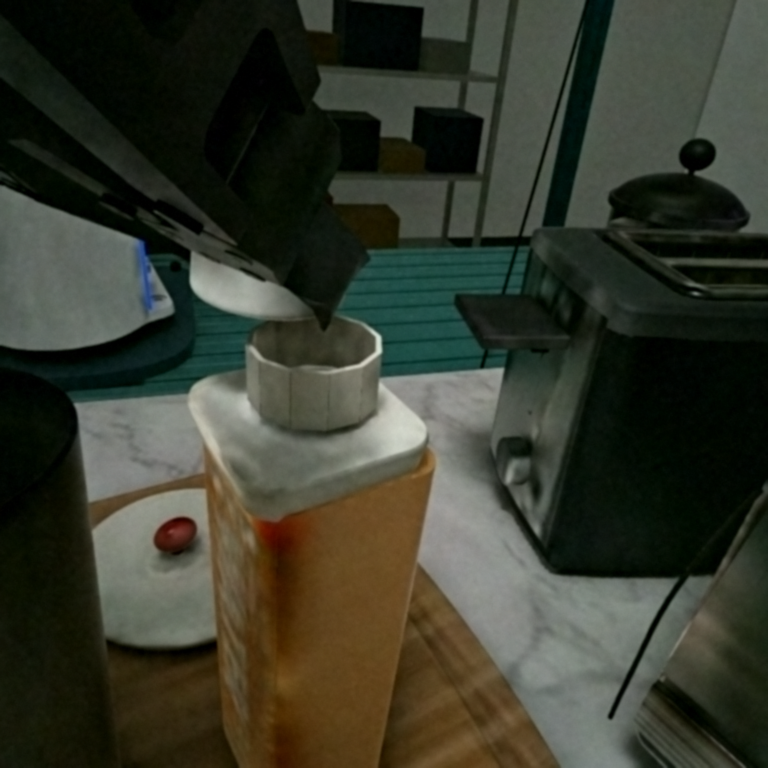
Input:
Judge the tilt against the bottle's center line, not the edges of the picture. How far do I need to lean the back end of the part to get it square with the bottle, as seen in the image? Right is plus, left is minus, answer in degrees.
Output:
-5°
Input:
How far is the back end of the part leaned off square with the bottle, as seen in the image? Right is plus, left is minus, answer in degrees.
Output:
5°
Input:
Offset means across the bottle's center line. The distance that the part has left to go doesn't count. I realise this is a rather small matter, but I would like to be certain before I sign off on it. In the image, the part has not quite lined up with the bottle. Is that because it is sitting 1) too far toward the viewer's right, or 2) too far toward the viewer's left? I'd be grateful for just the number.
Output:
2
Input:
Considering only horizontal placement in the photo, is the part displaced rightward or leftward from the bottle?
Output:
It's displaced leftward.
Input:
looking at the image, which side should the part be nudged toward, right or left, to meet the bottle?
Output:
right
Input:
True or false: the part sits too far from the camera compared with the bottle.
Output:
True
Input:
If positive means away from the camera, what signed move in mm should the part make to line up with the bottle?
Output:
-13.9 mm
